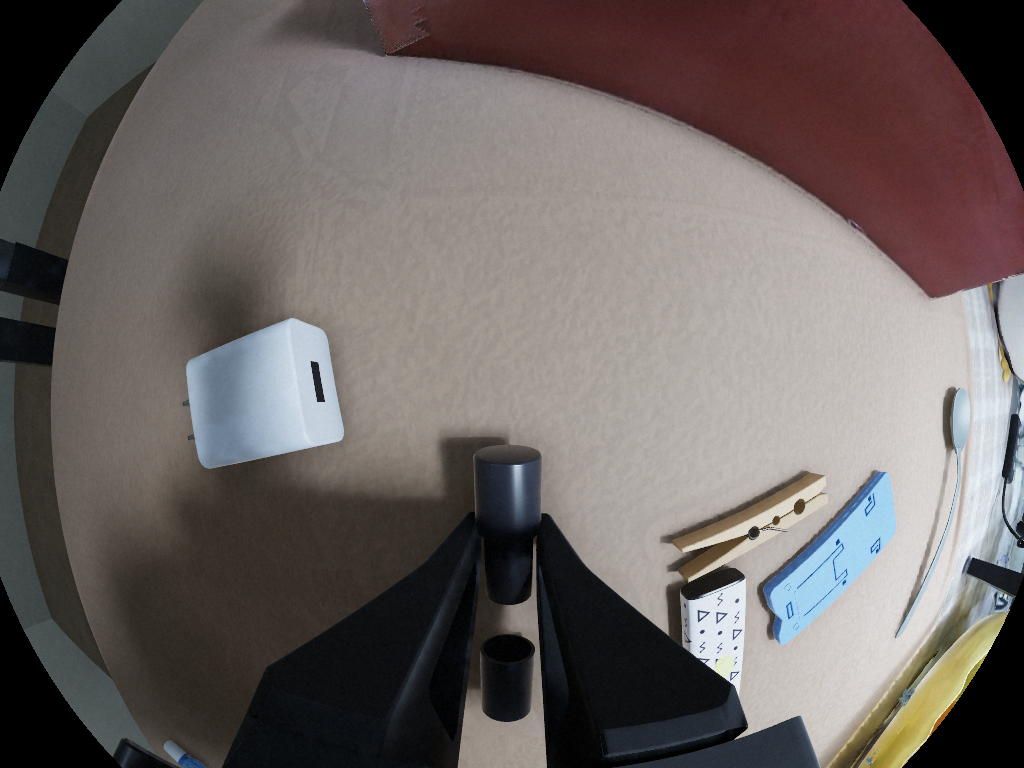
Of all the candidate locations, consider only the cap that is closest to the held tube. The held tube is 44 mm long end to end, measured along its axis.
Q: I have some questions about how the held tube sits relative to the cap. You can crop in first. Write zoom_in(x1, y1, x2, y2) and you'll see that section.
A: zoom_in(360, 400, 650, 690)
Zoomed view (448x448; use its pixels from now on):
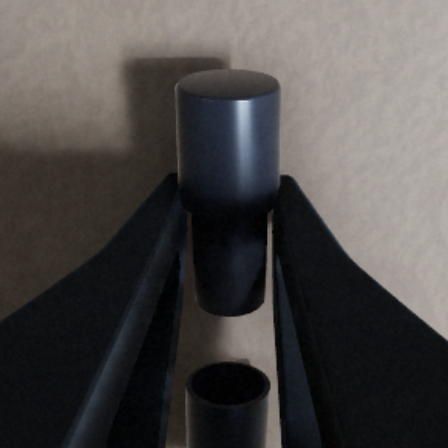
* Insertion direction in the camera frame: [-0.02, 1.00, -0.05]

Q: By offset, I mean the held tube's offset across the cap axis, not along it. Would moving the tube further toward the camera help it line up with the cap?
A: No

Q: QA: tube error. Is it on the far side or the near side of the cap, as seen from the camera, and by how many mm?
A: Near side, 1.9 mm
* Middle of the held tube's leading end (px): (230, 295)

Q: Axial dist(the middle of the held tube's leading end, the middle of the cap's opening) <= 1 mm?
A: No
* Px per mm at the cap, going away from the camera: 2.7
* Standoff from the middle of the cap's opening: 23.5 mm
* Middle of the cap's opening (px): (228, 383)
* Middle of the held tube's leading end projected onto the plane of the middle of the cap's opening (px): (227, 388)
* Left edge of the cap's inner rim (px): (190, 382)

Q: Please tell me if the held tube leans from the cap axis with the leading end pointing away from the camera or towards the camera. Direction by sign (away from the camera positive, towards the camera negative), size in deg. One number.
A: 9

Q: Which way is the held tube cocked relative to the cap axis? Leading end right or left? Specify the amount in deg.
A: 1 degree right

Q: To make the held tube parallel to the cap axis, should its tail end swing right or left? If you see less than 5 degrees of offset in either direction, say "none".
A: none
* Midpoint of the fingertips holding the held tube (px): (230, 198)
